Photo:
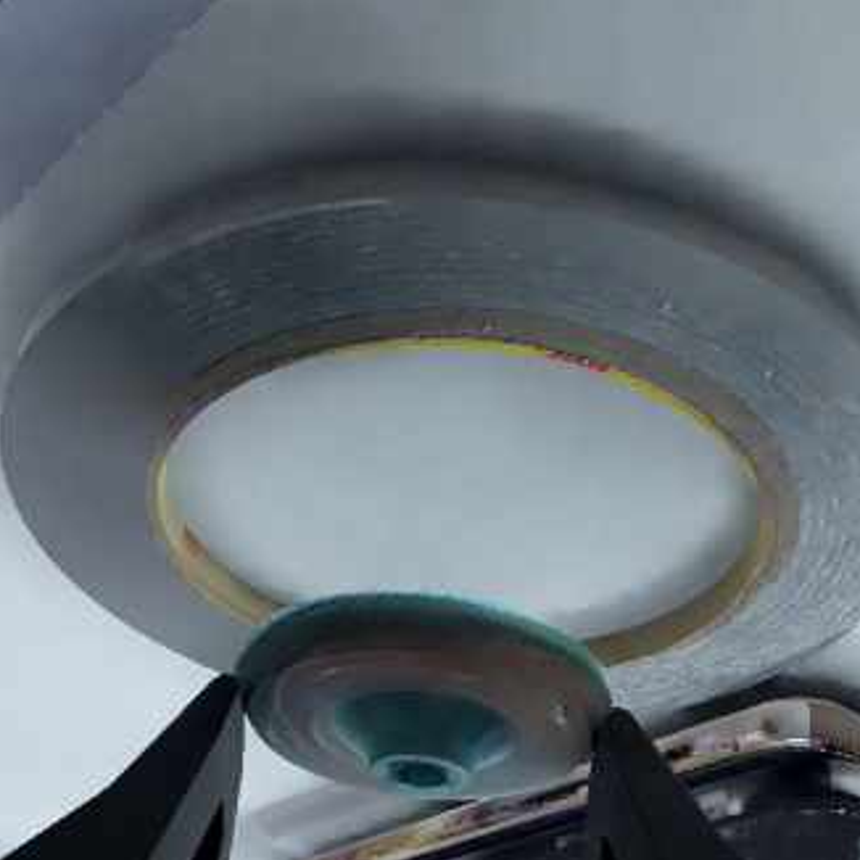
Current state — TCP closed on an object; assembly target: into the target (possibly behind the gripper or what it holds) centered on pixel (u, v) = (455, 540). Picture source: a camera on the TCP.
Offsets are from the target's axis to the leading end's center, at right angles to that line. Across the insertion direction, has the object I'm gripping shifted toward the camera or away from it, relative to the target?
It has shifted toward the camera.

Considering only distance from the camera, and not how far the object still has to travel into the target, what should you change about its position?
Move it farther from the camera

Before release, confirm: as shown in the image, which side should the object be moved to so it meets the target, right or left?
Right

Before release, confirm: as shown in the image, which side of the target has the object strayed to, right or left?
Left

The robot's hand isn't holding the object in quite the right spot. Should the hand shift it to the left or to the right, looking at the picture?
It should shift it to the right.
